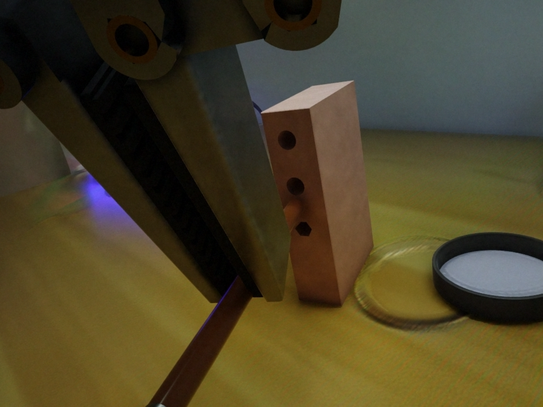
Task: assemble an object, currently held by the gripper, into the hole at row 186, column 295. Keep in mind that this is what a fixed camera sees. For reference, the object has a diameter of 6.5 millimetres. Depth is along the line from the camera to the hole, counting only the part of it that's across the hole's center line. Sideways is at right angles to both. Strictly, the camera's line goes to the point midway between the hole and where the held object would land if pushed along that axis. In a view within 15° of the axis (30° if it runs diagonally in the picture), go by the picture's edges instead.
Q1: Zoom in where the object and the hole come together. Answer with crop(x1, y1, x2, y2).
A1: crop(250, 150, 350, 250)
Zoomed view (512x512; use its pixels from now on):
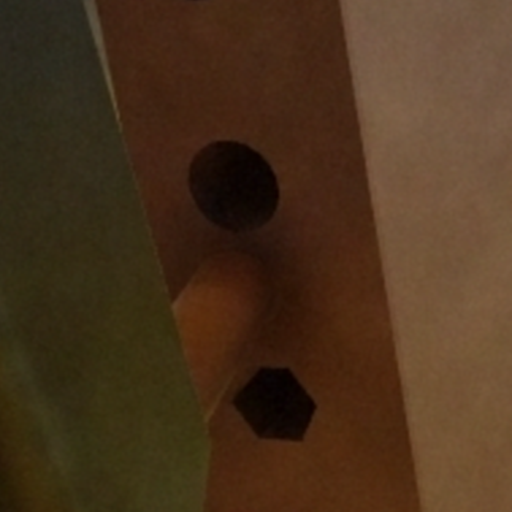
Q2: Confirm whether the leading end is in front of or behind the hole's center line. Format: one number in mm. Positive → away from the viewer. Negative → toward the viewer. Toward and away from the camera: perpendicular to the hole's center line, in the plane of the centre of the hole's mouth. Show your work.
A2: Leading end at [236, 287], hole at [233, 186]
Gap along the axis ≈ 1.5 mm
Pushed straight in, it lands at [244, 279]
Its miss has a component of 56.8 px away from the viewer
Scale that way ≈ 10.52 px/mm
Offset = 56.8 / 10.52 = 5.4 mm
Final answer: 5.4
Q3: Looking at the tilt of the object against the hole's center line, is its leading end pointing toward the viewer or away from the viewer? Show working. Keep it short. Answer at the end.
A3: If it were straight, the object would be seen about 36° from end-on
It's seen about 22° from end-on
Its rear end leans 36 - 22 = 14° toward the viewer, so its leading end points away from the viewer
Final answer: Away
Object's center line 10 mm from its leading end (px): [209, 329]
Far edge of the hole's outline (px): [204, 215]
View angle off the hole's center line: 34°
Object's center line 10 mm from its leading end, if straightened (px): [181, 343]
